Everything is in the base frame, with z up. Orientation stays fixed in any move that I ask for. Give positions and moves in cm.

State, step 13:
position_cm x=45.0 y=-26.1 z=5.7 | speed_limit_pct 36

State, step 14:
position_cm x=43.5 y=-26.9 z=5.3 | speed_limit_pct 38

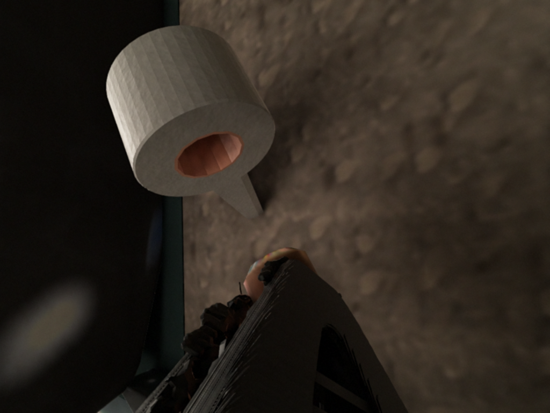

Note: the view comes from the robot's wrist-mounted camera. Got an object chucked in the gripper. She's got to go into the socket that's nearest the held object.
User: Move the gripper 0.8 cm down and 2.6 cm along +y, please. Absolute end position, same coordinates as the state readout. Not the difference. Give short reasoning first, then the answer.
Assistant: Now at x=43.5 y=-26.9 z=5.3
Move by x=0.0 y=2.6 z=-0.8
x: 43.5 + 0.0 = 43.5
y: -26.9 + 2.6 = -24.3
z: 5.3 - 0.8 = 4.5
Answer: x=43.5 y=-24.3 z=4.5

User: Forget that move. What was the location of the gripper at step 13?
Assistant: x=45.0 y=-26.1 z=5.7

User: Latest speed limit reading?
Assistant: 38%

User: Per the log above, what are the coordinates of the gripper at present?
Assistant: x=43.5 y=-26.9 z=5.3
